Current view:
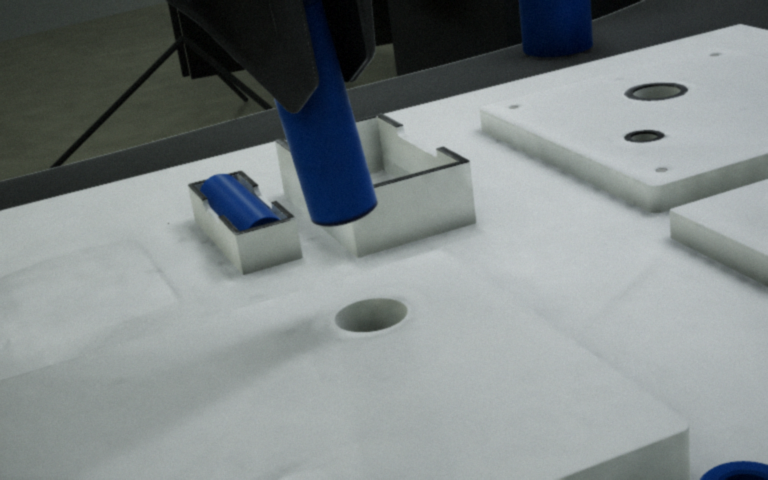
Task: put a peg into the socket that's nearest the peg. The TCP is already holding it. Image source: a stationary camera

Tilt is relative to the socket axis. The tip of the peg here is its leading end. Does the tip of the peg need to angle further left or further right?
Further left
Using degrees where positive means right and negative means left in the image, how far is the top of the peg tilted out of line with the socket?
-7°
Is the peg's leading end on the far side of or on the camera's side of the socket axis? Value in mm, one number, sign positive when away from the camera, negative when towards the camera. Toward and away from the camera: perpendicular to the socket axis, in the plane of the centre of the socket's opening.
+3.5
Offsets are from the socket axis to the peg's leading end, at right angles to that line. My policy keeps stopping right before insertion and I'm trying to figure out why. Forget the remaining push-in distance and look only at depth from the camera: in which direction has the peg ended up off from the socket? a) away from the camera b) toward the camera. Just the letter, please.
a
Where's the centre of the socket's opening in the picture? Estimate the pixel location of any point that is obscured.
(371, 314)
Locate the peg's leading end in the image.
(344, 212)
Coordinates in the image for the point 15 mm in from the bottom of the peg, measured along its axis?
(327, 152)
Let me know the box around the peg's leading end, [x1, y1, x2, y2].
[311, 197, 378, 227]
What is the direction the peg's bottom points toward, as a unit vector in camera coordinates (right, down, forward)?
[0.25, 0.89, 0.38]
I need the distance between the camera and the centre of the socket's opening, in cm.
27.7 cm
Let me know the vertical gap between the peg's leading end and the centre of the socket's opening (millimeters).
25.1
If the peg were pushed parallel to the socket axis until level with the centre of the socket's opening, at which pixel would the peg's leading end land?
(359, 309)
